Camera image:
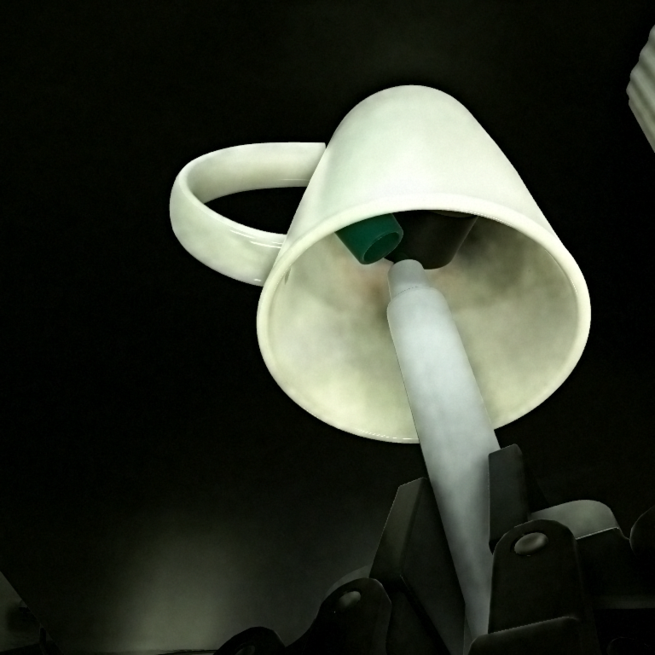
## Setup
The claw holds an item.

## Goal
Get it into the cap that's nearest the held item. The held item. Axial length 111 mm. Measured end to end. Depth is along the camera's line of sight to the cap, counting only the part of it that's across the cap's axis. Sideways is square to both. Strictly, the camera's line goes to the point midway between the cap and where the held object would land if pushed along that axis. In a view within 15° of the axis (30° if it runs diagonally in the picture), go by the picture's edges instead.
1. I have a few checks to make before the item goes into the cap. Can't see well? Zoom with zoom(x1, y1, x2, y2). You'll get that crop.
zoom(320, 200, 490, 370)
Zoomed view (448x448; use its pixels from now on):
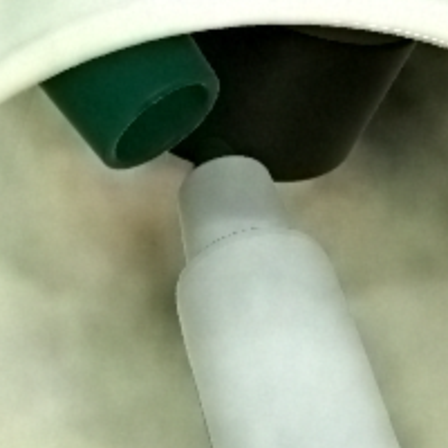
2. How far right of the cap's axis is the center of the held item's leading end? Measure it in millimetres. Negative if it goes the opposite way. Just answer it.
3
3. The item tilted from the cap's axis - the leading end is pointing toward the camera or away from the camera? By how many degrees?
away, 24.9°
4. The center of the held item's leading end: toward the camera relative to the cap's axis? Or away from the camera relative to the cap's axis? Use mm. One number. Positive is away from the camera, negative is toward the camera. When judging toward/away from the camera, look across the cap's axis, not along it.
6
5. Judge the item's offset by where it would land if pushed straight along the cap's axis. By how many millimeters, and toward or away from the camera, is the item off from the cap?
6 mm away from the camera.
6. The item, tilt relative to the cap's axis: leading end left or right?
right
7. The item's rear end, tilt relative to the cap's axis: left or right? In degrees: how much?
left, 13.1°
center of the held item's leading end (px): [209, 145]
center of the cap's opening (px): [163, 124]
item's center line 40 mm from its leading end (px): [294, 419]
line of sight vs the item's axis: 46.5°
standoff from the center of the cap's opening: 3 mm
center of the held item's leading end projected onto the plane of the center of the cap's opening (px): [194, 123]
